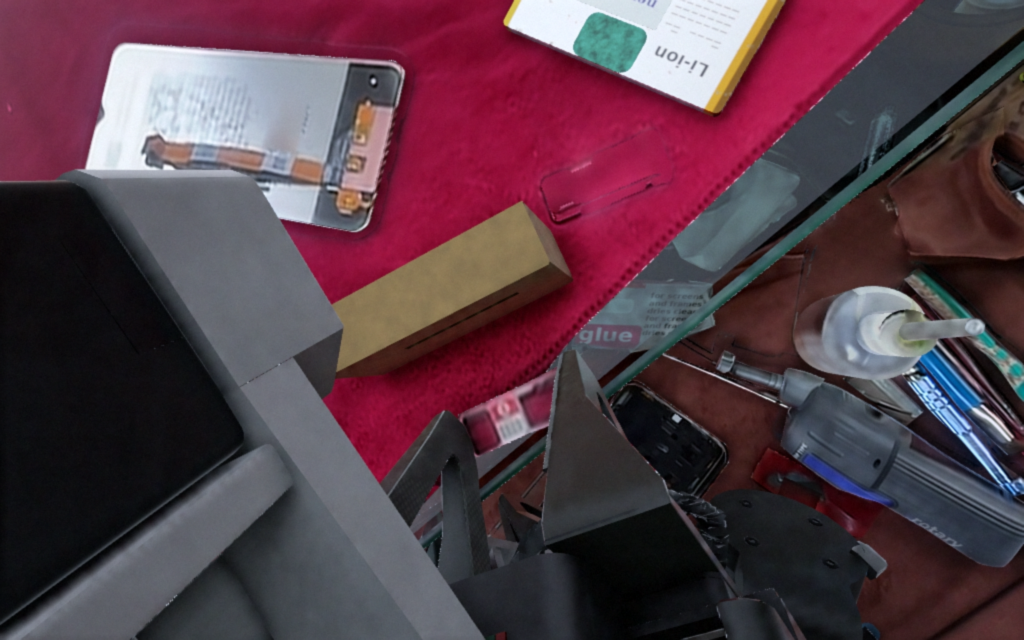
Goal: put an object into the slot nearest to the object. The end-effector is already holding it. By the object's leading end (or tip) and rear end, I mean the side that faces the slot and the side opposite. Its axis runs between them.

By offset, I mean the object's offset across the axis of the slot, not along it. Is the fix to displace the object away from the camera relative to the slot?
Yes
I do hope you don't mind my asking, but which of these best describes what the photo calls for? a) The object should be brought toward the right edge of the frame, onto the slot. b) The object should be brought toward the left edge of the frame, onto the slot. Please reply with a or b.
b
